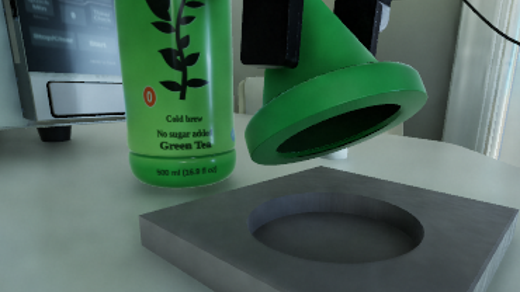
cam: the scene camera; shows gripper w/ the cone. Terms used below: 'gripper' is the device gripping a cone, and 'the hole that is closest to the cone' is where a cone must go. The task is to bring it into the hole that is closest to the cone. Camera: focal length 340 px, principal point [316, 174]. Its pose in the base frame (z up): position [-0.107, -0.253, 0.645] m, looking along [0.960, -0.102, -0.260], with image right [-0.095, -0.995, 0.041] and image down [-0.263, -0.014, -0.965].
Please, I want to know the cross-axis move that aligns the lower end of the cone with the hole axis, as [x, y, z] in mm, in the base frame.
[-0.4, -0.2, 0.0]
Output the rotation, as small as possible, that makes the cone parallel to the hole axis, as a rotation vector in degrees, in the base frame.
[19, -25, 0]
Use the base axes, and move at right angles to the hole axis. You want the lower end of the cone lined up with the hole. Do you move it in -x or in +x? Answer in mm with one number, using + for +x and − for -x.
0
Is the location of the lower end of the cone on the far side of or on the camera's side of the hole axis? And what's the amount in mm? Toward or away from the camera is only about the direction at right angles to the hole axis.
0 mm
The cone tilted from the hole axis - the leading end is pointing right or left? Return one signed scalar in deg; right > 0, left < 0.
22
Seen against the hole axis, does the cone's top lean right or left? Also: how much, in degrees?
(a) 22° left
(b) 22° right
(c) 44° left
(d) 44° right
a
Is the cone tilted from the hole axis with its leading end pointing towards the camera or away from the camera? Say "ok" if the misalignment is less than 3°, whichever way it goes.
Towards
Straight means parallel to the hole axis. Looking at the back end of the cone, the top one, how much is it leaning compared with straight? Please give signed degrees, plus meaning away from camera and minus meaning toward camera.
+22°
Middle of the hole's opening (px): [334, 219]
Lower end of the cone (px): [338, 134]
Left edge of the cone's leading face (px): [253, 162]
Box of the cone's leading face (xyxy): [251, 90, 427, 165]
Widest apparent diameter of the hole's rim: 178 px
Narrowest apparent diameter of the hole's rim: 70 px
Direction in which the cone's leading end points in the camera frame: [0.31, 0.94, -0.14]
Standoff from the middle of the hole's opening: 35 mm
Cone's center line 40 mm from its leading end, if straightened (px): [345, 22]
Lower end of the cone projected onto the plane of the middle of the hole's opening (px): [334, 218]
